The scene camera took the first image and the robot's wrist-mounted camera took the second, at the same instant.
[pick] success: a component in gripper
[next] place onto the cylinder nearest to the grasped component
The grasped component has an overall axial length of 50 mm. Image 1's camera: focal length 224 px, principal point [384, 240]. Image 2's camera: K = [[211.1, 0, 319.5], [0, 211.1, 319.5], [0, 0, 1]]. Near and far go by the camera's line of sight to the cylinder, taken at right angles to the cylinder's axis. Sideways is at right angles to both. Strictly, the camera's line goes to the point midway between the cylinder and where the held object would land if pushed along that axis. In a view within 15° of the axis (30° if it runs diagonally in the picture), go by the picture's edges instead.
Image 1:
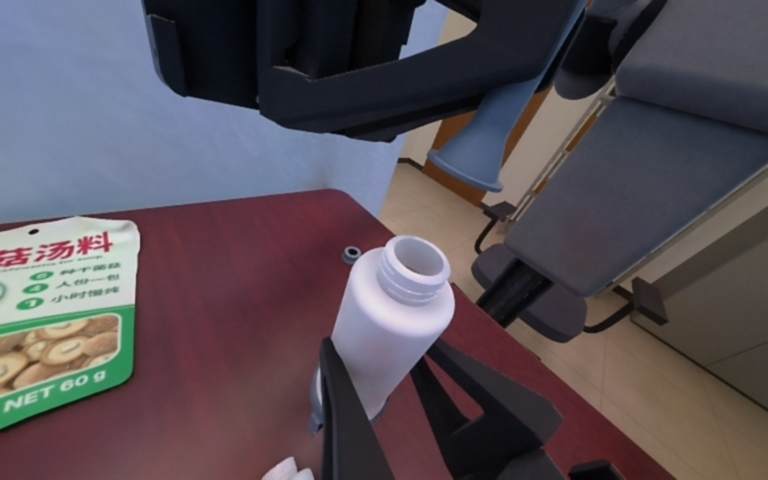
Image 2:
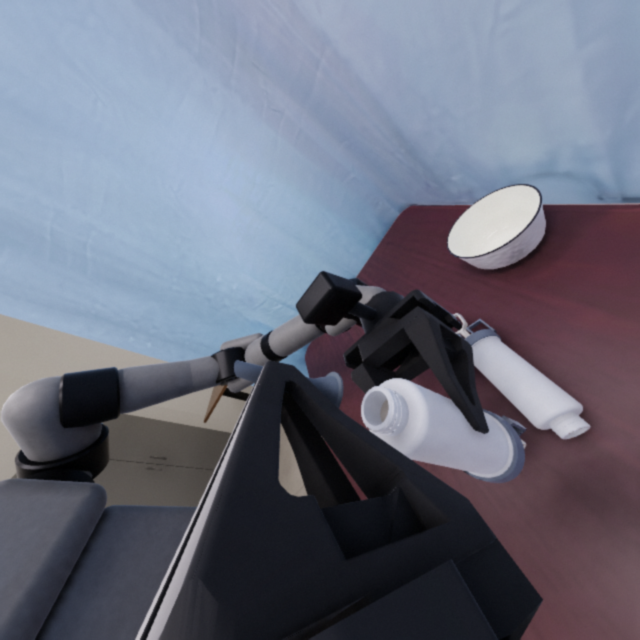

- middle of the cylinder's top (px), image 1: [419, 255]
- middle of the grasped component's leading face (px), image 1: [463, 171]
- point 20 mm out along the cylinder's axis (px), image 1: [443, 208]
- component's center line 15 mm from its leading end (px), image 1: [497, 113]
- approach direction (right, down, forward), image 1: [-0.29, 0.76, 0.58]
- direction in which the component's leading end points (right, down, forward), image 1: [-0.35, 0.76, 0.55]
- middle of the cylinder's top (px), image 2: [375, 407]
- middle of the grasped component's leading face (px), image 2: [330, 394]
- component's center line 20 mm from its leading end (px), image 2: [295, 384]
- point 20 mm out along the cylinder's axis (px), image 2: [348, 399]
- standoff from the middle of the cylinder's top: 3.21 cm
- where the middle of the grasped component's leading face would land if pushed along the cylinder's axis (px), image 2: [374, 408]
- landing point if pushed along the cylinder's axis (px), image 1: [419, 254]
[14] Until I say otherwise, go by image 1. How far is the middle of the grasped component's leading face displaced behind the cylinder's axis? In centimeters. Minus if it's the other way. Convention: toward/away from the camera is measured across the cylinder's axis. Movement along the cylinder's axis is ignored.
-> 0.06
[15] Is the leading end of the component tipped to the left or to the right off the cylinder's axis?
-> left
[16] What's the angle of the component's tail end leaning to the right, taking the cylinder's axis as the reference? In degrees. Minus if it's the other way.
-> 3.1
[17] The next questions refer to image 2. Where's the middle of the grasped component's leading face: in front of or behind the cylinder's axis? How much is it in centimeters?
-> 0.02 cm behind
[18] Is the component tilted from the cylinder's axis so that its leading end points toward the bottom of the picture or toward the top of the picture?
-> up
